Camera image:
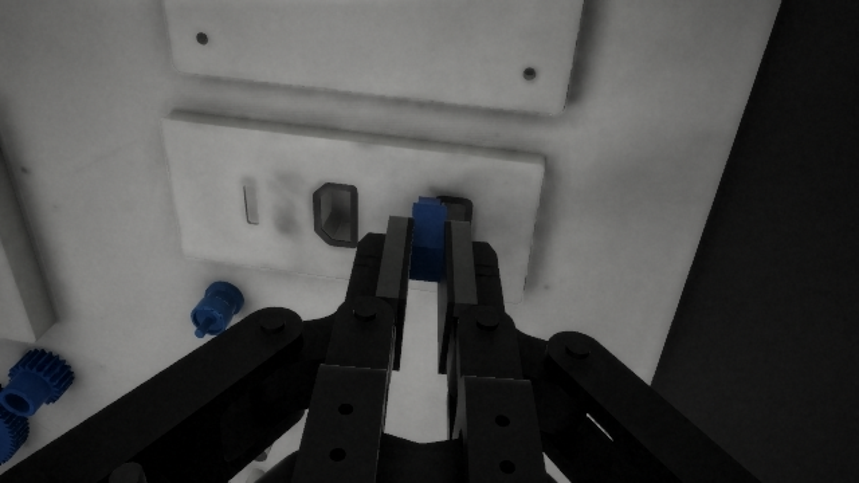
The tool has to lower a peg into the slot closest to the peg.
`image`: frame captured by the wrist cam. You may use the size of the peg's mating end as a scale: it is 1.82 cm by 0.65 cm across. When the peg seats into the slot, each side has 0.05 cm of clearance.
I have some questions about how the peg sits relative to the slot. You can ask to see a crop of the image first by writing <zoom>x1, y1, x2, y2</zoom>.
<zoom>300, 90, 490, 280</zoom>
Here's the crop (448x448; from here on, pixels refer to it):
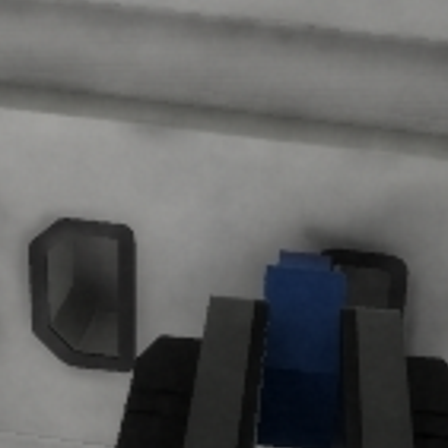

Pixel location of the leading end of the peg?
[297, 319]

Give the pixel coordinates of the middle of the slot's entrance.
[356, 331]

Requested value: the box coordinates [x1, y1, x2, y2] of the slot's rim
[323, 263, 391, 396]

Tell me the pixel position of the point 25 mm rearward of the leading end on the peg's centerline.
[296, 404]

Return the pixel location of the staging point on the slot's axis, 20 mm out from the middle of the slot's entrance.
[335, 416]

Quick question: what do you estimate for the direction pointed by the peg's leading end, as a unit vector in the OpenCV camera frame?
[0.00, -0.40, 0.92]

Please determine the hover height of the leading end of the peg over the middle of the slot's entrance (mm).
6.5 mm

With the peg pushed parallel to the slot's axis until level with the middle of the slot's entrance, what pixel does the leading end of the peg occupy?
[305, 294]

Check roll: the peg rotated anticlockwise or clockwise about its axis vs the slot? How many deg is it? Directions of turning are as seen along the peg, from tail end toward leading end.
clockwise, 2°

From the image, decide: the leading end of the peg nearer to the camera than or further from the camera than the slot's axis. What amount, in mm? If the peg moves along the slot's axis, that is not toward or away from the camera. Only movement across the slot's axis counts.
nearer, 3.3 mm

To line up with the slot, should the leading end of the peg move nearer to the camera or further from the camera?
further

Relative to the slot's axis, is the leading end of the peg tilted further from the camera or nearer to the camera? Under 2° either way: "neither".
further
